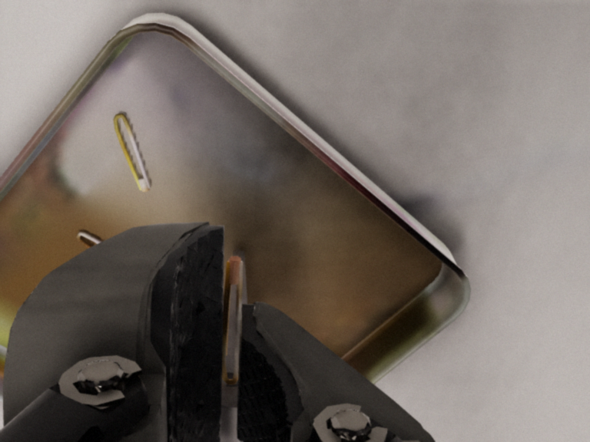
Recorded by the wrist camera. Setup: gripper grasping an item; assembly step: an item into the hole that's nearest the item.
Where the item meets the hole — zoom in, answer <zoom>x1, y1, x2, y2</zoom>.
<zoom>140, 242, 340, 442</zoom>
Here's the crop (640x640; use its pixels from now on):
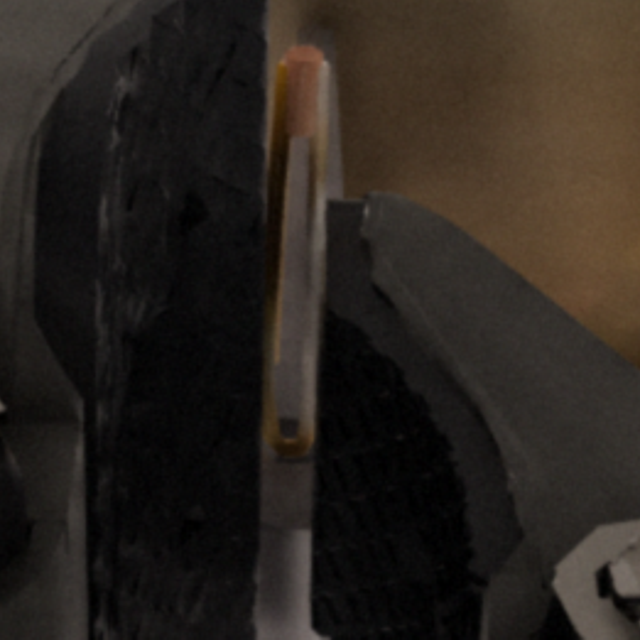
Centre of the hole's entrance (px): [316, 440]
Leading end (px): [287, 456]
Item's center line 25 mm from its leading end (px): [303, 111]
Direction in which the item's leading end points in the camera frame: [-0.07, 0.92, 0.37]
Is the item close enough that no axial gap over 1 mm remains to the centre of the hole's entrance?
Yes
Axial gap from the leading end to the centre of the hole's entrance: 0.2 mm
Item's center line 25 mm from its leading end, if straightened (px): [305, 141]
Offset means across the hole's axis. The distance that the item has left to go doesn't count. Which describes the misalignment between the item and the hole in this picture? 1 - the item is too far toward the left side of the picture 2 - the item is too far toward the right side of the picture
1
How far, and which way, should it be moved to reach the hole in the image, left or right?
1.8 mm right
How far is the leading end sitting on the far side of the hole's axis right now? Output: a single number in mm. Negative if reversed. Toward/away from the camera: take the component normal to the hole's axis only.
-1.8
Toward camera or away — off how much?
1.8 mm toward the camera.
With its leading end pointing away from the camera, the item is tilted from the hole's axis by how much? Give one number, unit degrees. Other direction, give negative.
-8
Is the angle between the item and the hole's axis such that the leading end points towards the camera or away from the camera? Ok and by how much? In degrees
Towards, 8 deg
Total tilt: 8 deg
